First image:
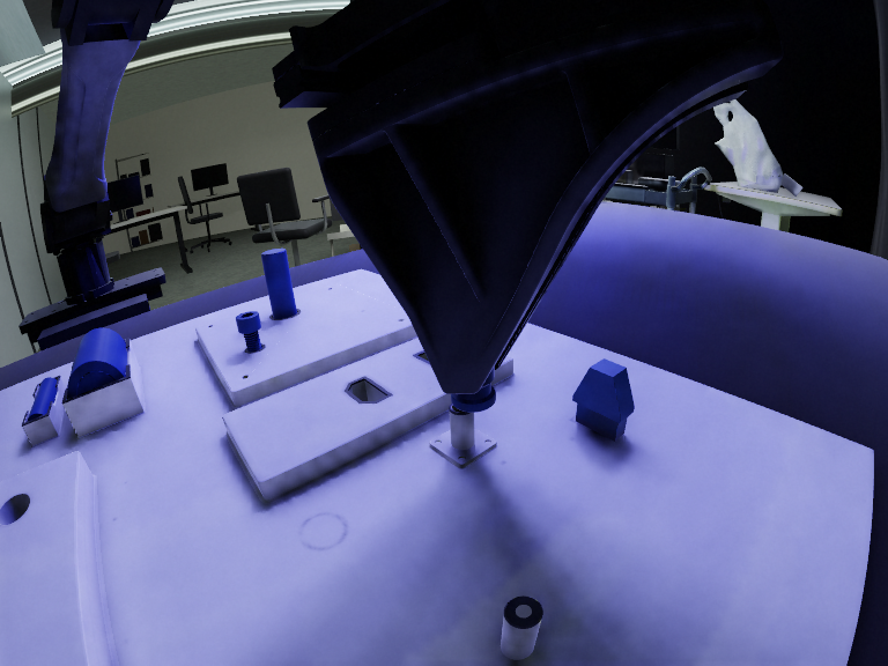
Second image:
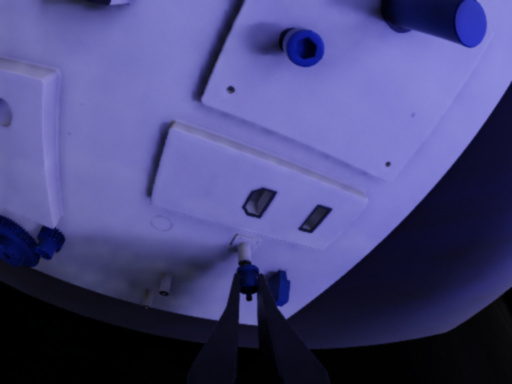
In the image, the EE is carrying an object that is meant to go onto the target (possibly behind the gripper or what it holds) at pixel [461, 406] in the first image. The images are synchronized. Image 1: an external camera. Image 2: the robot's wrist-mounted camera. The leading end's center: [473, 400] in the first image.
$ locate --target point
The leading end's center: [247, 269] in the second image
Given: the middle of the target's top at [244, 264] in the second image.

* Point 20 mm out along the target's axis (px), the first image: [458, 352]
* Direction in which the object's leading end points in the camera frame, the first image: [0.07, 0.91, 0.42]
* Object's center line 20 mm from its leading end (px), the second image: [248, 297]
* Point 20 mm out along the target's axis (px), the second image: [245, 291]
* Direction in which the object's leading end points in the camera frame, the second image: [-0.05, -0.64, 0.77]
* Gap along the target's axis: 0.2 cm
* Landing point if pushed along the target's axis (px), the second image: [247, 267]
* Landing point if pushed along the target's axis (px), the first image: [473, 405]
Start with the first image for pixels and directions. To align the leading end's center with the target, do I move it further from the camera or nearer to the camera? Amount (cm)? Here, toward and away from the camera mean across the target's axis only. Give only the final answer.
0.0 cm
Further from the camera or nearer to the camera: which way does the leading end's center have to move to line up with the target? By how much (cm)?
0.0 cm
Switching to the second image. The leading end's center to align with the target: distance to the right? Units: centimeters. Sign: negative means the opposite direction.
-0.2
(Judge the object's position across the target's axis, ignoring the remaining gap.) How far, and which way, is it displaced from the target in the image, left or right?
2 mm right
